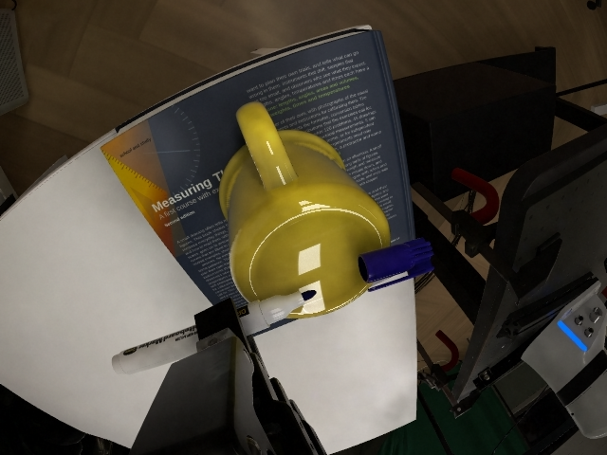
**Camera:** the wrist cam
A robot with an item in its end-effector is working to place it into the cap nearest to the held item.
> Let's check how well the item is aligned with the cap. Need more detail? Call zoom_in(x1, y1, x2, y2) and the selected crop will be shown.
zoom_in(240, 190, 390, 340)
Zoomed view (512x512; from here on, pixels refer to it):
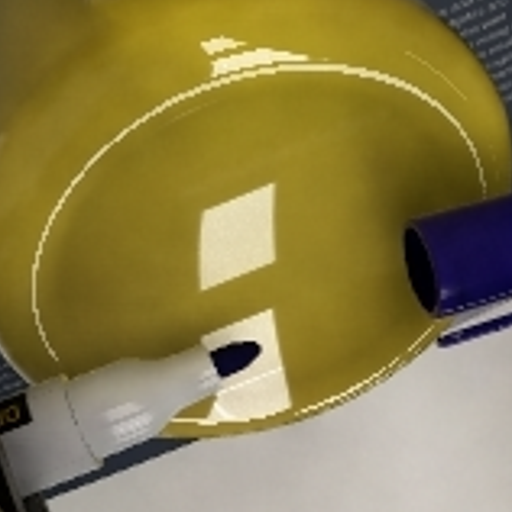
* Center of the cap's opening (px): x=420, y=269
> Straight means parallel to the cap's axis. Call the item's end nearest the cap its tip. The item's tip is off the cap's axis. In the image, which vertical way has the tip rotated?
Up
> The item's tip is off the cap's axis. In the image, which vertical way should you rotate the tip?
Down
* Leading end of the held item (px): x=261, y=346
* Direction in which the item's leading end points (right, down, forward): [0.92, -0.38, 0.10]
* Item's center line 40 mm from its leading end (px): x=11, y=448
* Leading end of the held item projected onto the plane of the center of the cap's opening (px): x=423, y=302
